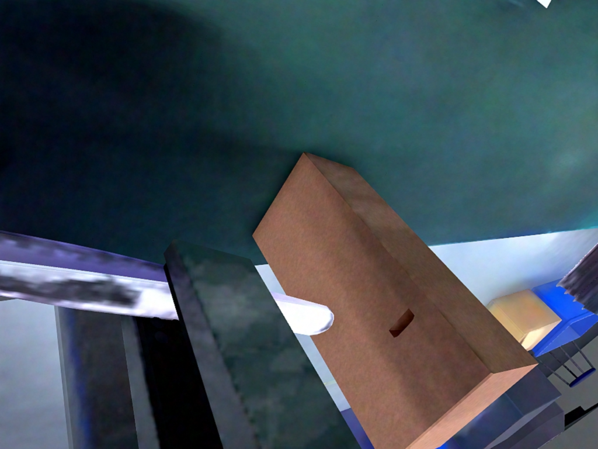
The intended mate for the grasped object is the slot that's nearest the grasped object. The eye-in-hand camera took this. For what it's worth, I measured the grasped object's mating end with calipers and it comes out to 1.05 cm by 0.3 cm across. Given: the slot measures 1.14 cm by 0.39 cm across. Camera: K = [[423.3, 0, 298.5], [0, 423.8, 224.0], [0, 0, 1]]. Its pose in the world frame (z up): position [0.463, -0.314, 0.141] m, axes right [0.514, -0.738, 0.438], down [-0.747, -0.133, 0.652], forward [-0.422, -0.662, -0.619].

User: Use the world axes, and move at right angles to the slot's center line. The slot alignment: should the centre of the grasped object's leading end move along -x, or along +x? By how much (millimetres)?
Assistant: 4.1 mm +x
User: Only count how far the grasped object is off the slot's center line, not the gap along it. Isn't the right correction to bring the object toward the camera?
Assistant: Yes
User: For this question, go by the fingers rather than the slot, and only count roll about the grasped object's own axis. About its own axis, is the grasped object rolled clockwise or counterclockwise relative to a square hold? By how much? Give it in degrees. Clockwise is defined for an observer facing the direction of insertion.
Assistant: 2° counterclockwise
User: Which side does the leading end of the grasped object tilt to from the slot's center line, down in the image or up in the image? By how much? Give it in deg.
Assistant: 8° down
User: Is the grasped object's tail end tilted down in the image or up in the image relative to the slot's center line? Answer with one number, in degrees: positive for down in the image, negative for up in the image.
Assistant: -8
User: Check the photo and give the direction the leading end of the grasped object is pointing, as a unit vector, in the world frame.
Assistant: [-0.10, -0.99, 0.10]
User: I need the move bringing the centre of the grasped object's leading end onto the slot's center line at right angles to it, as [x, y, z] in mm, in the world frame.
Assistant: [4.1, 0.0, 4.3]
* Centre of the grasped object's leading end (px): (328, 323)
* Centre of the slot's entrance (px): (401, 323)
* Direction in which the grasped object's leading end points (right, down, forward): [0.72, 0.27, 0.64]
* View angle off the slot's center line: 34°
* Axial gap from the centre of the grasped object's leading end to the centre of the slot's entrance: 29.8 mm
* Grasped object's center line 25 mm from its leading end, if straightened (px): (262, 325)
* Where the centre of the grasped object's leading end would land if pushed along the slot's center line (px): (387, 321)
